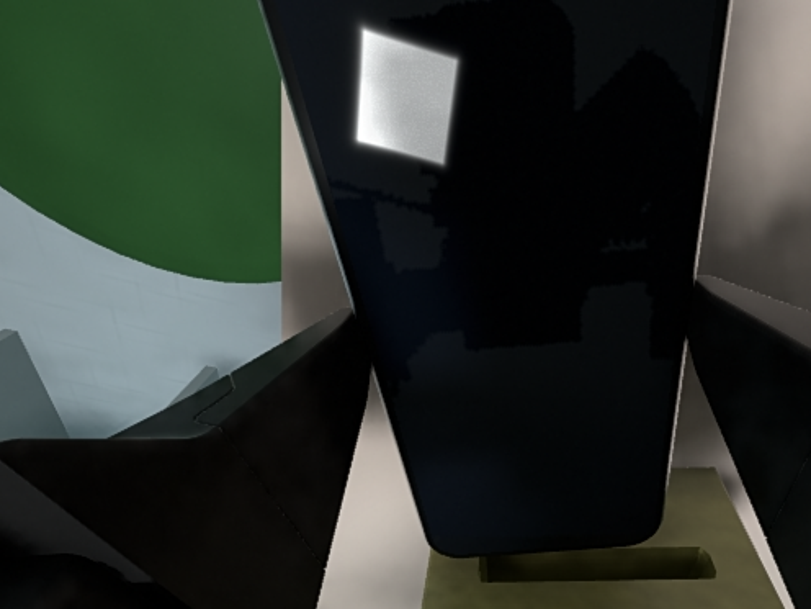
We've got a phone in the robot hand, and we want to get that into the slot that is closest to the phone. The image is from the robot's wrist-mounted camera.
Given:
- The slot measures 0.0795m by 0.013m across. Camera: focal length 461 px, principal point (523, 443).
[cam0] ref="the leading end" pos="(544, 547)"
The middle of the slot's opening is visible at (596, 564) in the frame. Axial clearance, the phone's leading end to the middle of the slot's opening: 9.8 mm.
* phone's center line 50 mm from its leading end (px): (532, 417)
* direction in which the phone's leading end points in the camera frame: [0.08, 0.80, 0.59]
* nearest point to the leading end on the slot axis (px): (599, 546)
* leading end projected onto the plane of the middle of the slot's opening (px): (542, 565)
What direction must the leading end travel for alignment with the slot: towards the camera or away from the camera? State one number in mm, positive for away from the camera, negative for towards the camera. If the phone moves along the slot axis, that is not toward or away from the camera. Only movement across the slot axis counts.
3.8
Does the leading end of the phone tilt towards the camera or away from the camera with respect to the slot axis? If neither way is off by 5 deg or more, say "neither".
neither
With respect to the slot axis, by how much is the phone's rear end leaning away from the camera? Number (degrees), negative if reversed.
3
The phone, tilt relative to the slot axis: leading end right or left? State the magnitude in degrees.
right, 6 deg
